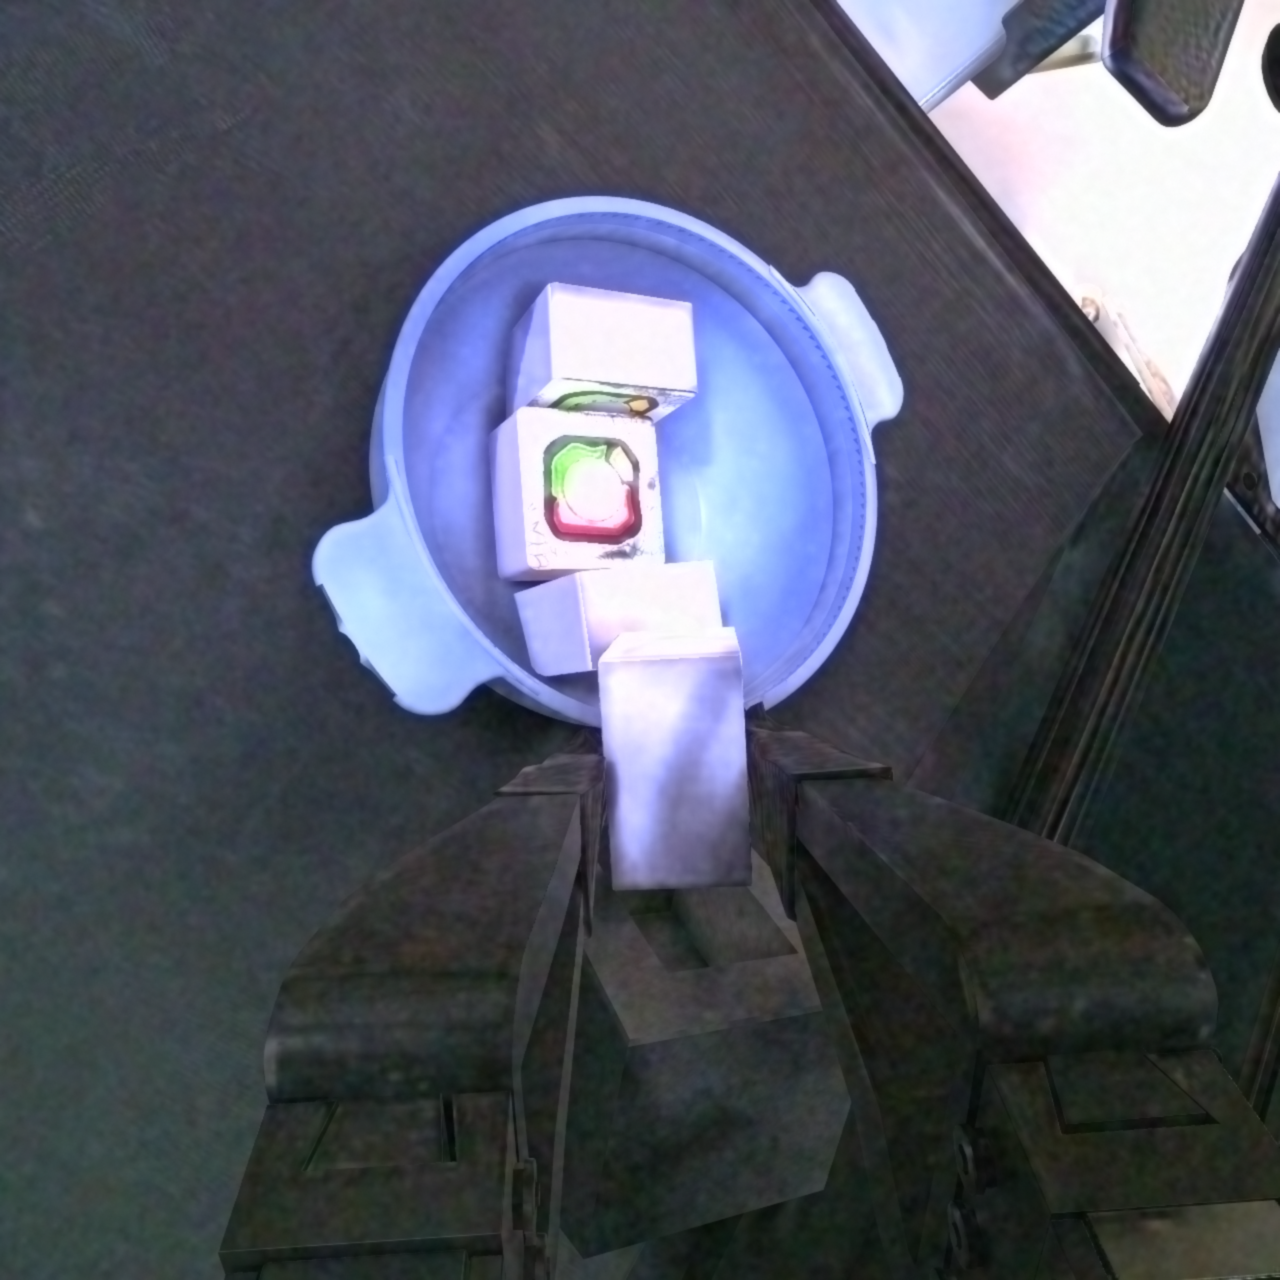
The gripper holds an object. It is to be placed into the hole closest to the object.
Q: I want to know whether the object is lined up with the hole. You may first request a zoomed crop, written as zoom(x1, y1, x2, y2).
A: zoom(460, 560, 1030, 1130)
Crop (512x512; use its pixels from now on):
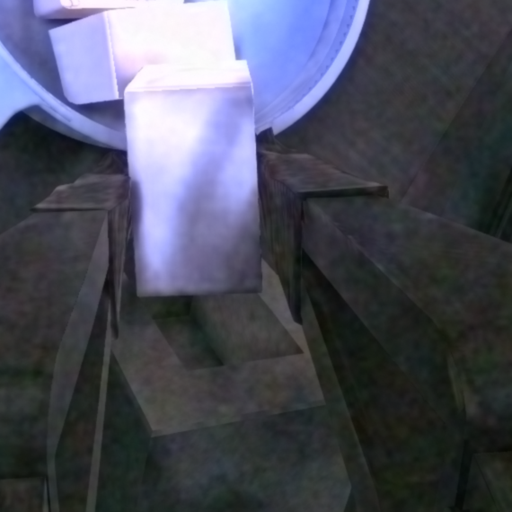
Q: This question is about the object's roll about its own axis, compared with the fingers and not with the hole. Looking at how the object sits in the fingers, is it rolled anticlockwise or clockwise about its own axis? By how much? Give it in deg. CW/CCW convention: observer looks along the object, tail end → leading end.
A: 5.9° clockwise
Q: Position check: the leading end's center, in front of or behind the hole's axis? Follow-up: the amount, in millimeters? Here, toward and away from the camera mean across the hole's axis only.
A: 2 mm behind
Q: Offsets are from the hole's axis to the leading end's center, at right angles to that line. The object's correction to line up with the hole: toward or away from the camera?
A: Toward
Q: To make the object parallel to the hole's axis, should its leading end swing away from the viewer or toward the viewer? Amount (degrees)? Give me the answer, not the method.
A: 10.1° away
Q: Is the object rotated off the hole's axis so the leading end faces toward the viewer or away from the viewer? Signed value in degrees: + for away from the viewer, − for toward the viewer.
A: -10.1
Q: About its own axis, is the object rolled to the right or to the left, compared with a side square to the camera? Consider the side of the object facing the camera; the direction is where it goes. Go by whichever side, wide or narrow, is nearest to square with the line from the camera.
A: left
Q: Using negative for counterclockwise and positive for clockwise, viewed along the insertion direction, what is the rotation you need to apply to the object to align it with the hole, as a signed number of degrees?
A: -28.0°
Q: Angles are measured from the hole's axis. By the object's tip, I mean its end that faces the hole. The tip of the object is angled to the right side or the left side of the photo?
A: It is angled to the right side.
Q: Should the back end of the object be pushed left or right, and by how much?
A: Right, 14.9°
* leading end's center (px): [202, 259]
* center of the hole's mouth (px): [197, 292]
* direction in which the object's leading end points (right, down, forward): [0.06, 0.99, 0.12]
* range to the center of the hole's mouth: 16.5 cm
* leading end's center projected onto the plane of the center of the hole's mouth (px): [196, 287]
